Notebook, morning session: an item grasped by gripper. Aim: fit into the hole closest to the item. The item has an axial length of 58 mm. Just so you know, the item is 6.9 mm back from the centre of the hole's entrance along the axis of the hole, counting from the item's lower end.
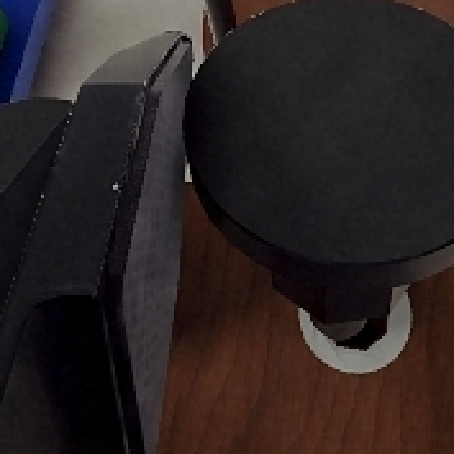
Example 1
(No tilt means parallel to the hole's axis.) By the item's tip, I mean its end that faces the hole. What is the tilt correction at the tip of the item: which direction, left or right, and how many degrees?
Right, 2°

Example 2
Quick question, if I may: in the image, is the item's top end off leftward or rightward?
It is off 2° rightward.

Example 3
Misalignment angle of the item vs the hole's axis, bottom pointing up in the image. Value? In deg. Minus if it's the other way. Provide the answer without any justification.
-13

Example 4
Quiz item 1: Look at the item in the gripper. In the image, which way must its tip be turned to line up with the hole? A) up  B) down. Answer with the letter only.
A

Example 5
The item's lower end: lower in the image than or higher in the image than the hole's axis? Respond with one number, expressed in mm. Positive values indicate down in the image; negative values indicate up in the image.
2

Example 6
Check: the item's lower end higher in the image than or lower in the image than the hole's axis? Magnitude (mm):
lower, 2 mm

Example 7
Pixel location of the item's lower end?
[337, 319]

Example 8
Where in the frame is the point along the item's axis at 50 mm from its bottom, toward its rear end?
[346, 148]

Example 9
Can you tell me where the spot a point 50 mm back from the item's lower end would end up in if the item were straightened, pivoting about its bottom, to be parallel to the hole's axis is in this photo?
[336, 233]

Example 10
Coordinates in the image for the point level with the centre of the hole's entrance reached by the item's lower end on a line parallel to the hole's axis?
[337, 327]
